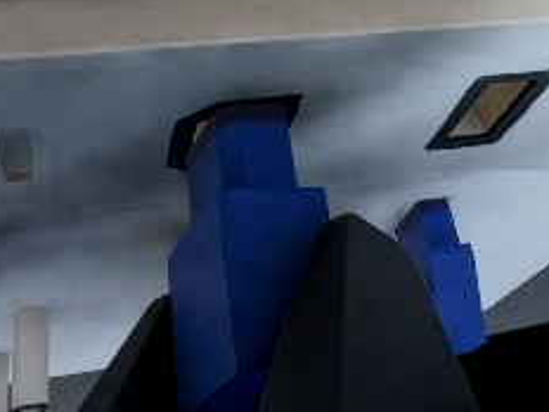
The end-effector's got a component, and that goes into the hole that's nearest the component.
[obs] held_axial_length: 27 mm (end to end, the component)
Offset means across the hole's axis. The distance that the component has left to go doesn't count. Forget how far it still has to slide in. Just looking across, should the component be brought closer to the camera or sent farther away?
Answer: farther away
